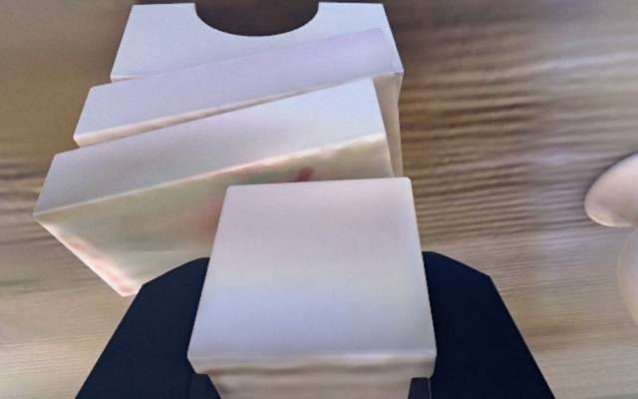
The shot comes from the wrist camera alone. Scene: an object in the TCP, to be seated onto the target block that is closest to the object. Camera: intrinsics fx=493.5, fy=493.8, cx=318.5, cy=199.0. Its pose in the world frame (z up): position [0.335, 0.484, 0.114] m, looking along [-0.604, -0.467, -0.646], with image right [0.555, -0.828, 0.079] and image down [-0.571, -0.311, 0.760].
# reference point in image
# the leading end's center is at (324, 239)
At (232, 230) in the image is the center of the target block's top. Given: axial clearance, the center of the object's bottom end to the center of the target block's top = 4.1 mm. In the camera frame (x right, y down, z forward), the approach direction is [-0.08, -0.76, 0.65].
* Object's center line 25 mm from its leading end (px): (319, 378)
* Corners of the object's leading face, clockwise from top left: (224, 183), (410, 174), (405, 284), (257, 289)
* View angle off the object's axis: 49.3°
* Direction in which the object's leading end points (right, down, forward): [0.03, -0.70, 0.71]
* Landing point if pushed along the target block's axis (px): (322, 220)
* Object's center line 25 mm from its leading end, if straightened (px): (339, 384)
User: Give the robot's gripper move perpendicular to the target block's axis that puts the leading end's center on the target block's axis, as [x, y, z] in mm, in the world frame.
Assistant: [-10.0, 12.6, 0.0]
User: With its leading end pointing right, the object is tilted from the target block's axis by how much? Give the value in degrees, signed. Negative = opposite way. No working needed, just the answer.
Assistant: +6.6
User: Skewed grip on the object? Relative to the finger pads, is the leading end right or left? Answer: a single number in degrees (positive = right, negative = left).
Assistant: -0.3
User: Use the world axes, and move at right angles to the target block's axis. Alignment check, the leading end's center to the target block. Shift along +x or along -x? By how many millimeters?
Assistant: -x, 10.0 mm
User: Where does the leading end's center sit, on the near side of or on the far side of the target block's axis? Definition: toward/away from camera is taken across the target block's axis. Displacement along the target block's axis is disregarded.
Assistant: Near side
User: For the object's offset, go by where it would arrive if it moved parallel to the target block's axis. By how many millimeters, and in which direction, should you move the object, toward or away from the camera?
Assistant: 2.0 mm away from the camera
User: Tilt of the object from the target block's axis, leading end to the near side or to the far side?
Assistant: Far side
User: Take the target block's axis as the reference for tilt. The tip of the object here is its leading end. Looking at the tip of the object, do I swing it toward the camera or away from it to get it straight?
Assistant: Toward
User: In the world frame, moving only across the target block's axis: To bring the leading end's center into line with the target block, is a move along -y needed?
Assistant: No
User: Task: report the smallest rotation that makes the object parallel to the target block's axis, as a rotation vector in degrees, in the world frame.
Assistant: [8, -1, 0]
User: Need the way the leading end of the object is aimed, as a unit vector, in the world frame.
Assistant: [-0.01, -0.14, -0.99]
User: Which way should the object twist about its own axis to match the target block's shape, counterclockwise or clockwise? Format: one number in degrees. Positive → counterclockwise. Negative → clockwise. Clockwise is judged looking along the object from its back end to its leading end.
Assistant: +8.0
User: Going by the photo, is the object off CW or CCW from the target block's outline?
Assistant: It's off 8.0° CW.
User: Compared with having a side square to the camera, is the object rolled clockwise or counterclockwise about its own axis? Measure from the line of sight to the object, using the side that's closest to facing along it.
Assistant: Counterclockwise
